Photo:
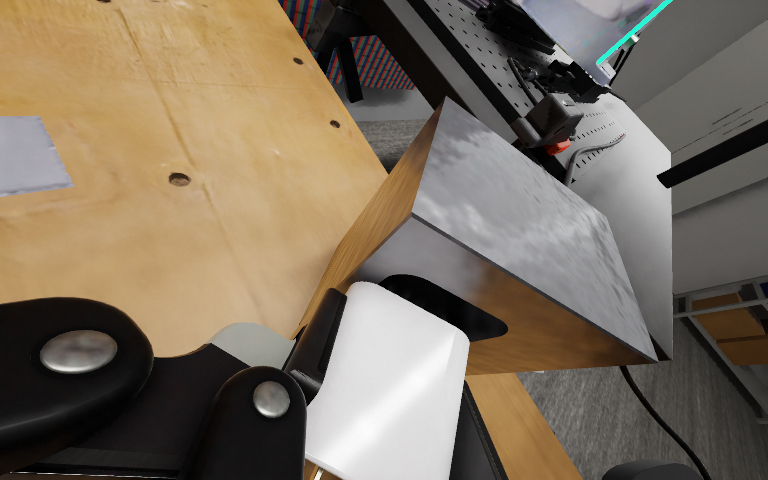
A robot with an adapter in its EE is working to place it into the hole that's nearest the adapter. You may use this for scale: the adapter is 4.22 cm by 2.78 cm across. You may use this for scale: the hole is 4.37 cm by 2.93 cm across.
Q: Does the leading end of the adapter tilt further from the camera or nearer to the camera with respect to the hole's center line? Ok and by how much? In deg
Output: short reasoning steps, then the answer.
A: If it were straight, the adapter would be seen about 69° from end-on
It's seen about 63° from end-on
Its back end leans 69 - 63 = 6° nearer to the camera, so its leading end points further from the camera
=> further, 6°

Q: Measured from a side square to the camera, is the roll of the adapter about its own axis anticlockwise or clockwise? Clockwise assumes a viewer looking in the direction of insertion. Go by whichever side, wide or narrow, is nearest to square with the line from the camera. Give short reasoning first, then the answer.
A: Across its leading end, its midline runs from x=347, y=292 to x=457, y=352
Square to the camera, that would run from x=346, y=298 to x=463, y=347
So it's rolled about 12° clockwise
=> clockwise

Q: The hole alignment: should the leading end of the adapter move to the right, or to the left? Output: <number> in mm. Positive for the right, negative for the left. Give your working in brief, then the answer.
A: Leading end at x=402, y=322, hole at x=435, y=313
Gap along the axis ≈ 4.2 mm
Pushed straight in, it lands at x=404, y=310
Its miss has a component of 29.9 px to the left
Scale that way ≈ 3.02 px/mm
Offset = 29.9 / 3.02 = 9.9 mm
=> 9.9

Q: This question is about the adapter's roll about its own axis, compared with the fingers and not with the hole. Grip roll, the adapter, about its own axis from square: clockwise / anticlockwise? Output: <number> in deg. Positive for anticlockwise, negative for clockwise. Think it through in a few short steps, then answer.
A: Across its leading end, its midline runs from x=347, y=292 to x=457, y=352
Square in the fingers, that would run from x=351, y=287 to x=449, y=355
So it's rolled about 12° anticlockwise
=> 12

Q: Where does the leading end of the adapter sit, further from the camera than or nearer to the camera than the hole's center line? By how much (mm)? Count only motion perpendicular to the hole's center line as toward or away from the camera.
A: further, 4.2 mm

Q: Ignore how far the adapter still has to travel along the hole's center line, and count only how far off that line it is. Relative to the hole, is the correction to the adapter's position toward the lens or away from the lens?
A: Toward the lens

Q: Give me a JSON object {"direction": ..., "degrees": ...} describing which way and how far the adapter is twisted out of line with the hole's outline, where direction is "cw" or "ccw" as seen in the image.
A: {"direction": "ccw", "degrees": 11}

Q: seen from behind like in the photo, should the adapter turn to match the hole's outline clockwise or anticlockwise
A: clockwise
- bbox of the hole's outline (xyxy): [368, 274, 508, 342]
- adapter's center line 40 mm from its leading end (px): x=348, y=470
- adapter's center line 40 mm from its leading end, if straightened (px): x=365, y=477
